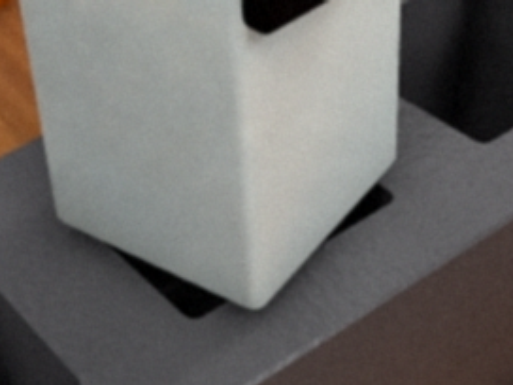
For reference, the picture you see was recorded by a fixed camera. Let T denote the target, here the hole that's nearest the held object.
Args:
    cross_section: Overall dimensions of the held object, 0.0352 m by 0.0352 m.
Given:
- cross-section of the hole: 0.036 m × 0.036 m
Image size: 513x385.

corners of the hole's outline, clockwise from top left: (49, 190), (239, 90), (399, 197), (192, 323)

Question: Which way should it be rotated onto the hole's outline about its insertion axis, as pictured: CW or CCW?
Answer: CW

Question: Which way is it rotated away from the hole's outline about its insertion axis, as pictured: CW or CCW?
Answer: CCW

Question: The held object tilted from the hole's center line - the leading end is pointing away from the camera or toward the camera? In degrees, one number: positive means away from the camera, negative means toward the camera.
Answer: +1

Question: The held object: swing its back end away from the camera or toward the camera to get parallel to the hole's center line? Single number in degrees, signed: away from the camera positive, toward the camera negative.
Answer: +1
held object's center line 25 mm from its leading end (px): (213, 22)
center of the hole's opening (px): (218, 193)

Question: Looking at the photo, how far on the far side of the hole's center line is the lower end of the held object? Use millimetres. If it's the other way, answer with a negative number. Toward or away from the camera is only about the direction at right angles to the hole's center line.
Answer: -1
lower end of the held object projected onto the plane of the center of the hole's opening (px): (226, 199)

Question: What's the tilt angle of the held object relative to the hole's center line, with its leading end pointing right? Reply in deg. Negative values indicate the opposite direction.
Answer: 0
